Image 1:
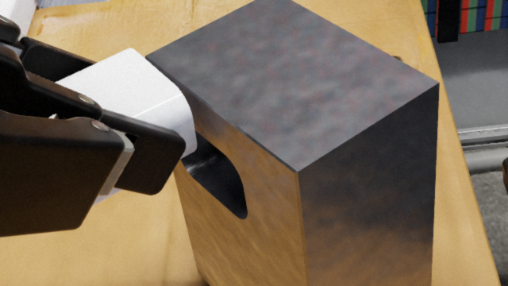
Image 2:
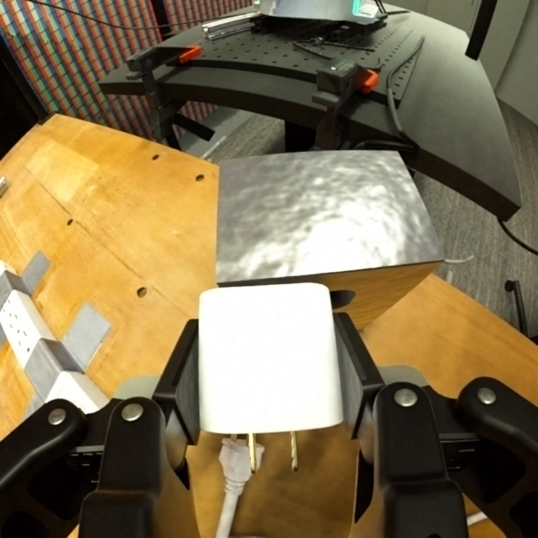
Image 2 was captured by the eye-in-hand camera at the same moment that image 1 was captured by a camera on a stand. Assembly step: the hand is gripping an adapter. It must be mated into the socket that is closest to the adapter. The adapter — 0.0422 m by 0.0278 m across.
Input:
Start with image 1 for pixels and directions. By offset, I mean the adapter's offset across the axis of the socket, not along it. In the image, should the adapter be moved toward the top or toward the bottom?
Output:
Bottom
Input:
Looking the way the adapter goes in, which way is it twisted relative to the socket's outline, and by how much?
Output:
Clockwise, 3°
